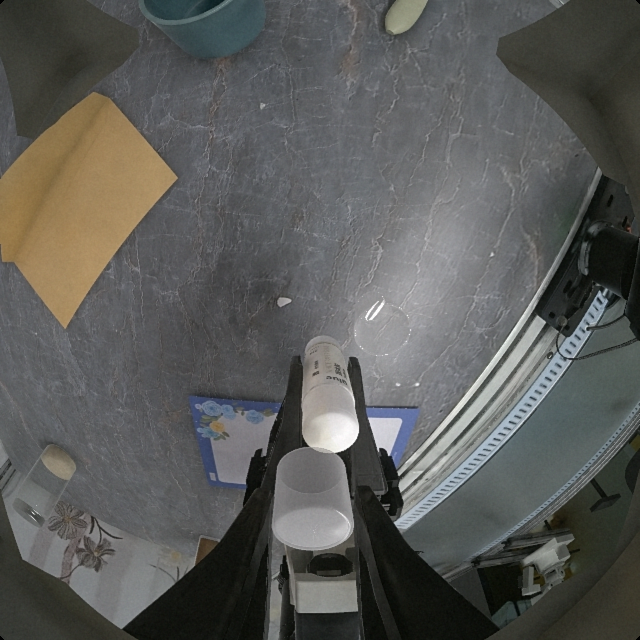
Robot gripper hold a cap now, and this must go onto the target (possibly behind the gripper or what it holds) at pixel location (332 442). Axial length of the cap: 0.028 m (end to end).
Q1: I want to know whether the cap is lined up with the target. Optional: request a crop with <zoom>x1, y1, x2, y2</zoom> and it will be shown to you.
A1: <zoom>220, 400, 380, 560</zoom>
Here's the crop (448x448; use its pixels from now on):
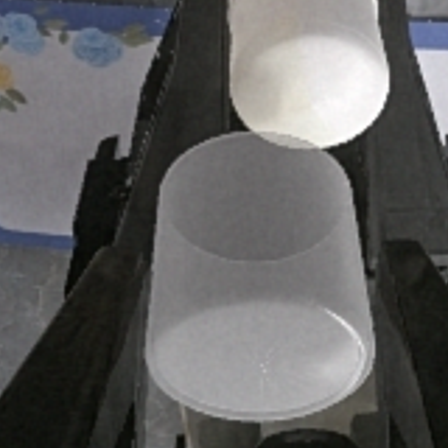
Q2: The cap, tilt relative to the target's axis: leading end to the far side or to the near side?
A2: far side
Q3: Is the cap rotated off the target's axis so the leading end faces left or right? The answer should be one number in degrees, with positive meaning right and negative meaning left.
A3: -1.1
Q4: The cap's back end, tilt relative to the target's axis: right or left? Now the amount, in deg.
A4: 1.1° right
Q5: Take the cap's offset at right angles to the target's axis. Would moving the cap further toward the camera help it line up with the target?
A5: Yes
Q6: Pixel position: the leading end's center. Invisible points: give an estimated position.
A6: (255, 202)
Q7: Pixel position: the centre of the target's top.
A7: (314, 118)
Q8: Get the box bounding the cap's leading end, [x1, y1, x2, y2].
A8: [159, 130, 351, 264]
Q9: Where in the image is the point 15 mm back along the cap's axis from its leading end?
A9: (257, 285)
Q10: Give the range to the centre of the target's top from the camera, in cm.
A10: 12.7 cm
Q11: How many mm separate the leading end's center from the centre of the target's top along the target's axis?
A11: 13.8 mm
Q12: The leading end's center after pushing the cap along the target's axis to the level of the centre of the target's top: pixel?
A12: (254, 127)
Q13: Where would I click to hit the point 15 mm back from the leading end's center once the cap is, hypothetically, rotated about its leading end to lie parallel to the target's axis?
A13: (256, 297)
